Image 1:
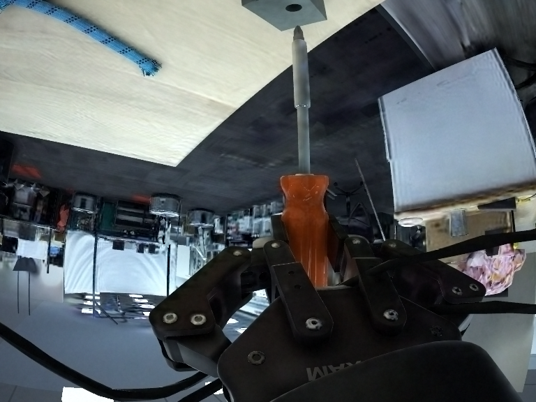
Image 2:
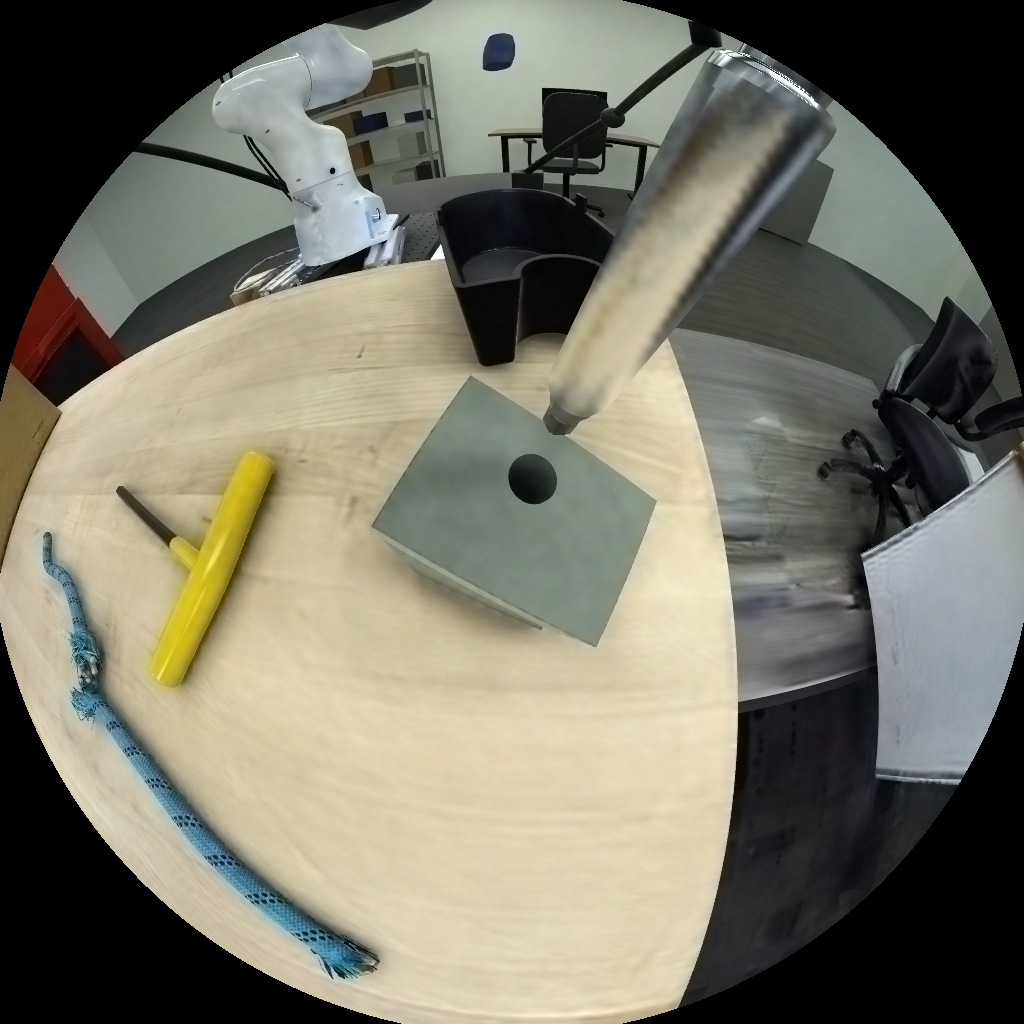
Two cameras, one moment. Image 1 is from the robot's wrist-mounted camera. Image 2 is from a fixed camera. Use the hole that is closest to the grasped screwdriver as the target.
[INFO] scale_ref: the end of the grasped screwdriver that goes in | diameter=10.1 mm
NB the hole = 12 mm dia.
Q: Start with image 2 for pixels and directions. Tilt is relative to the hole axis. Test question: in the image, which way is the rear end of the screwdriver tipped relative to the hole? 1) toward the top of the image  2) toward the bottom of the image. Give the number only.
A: 1
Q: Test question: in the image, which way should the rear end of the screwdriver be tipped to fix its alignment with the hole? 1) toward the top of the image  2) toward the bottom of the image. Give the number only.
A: 2
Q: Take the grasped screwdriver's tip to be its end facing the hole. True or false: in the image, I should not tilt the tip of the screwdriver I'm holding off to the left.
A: False
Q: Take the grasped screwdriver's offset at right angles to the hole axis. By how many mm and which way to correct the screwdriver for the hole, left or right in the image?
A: 2.9 mm right
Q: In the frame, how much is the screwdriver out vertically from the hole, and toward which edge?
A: 4.8 mm, toward the top edge
